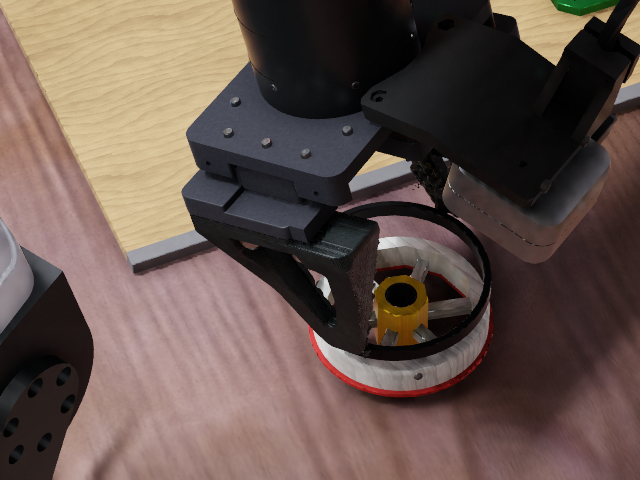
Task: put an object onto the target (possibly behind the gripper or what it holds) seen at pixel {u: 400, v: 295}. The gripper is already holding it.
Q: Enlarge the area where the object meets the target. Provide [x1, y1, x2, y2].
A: [190, 90, 530, 430]
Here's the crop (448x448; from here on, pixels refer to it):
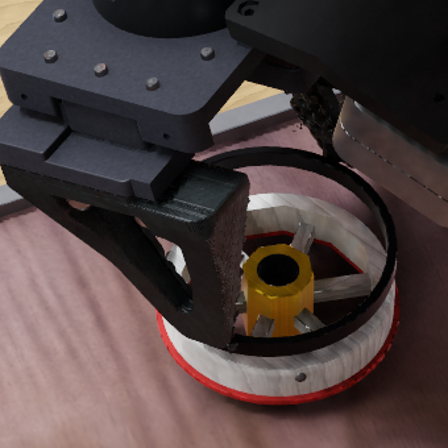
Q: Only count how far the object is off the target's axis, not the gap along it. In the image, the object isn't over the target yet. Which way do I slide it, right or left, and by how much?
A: Right, 3 mm
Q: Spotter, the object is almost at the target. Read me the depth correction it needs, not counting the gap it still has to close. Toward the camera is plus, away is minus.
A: +4 mm
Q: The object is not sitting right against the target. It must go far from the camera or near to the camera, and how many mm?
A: Near to the camera, by 4 mm.
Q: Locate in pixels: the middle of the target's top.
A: (277, 270)
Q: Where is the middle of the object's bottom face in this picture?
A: (268, 255)
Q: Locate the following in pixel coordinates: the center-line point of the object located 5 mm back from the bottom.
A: (268, 244)
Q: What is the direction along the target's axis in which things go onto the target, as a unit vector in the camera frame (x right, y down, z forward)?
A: [0.01, 0.65, 0.76]
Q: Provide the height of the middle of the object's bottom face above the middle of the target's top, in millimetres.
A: 2 mm
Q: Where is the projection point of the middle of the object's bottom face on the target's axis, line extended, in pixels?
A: (277, 266)
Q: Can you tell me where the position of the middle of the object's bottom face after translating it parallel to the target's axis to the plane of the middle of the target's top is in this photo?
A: (268, 259)
